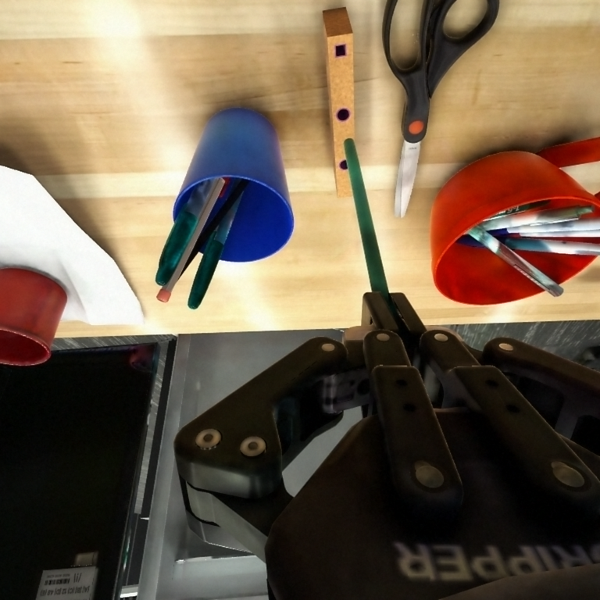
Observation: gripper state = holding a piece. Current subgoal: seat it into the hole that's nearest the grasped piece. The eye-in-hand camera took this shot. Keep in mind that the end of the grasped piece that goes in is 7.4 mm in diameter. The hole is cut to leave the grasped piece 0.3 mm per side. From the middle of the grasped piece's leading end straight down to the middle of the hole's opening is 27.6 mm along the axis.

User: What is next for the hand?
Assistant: Tilt the piece's tail end 3.7° away from the viewer, pivoting on its leading end. Move the piece 3 mm toward the viewer. Then slide it straight in.
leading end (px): (348, 142)
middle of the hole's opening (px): (343, 114)
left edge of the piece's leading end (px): (343, 143)
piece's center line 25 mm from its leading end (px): (353, 163)
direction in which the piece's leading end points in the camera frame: [-0.03, -0.78, 0.63]
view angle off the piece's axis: 30.2°
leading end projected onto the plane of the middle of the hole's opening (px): (344, 118)
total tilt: 3.8°
